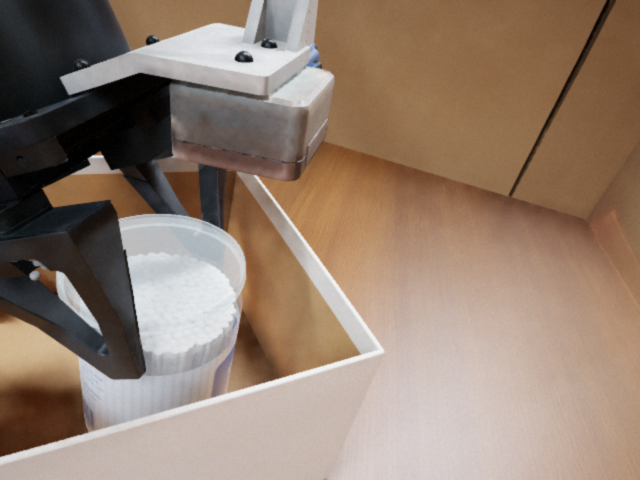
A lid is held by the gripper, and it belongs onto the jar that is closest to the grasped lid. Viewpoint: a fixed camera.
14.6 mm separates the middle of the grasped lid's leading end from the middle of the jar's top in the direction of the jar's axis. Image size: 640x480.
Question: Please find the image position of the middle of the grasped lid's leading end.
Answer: [157, 271]

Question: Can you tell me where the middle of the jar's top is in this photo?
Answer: [162, 296]

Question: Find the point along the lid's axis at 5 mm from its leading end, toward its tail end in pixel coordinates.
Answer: [156, 262]

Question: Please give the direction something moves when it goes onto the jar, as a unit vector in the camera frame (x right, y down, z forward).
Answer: [-0.22, 0.81, 0.55]

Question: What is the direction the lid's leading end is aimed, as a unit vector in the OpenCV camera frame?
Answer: [-0.15, 0.82, 0.56]

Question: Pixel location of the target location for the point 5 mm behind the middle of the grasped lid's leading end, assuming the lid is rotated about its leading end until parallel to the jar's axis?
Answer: [157, 262]

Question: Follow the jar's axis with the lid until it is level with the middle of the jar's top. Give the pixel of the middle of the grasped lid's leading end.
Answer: [156, 294]

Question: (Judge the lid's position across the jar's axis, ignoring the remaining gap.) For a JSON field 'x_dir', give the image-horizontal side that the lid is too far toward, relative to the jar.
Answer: left

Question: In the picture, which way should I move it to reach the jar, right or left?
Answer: right

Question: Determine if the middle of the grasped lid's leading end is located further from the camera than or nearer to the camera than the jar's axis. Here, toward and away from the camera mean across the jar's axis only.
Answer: further

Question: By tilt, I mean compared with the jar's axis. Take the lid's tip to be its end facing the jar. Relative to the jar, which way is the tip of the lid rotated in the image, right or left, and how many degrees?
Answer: Right, 4.0 degrees

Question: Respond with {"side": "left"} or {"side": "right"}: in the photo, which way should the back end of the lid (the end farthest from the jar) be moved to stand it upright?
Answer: {"side": "right"}
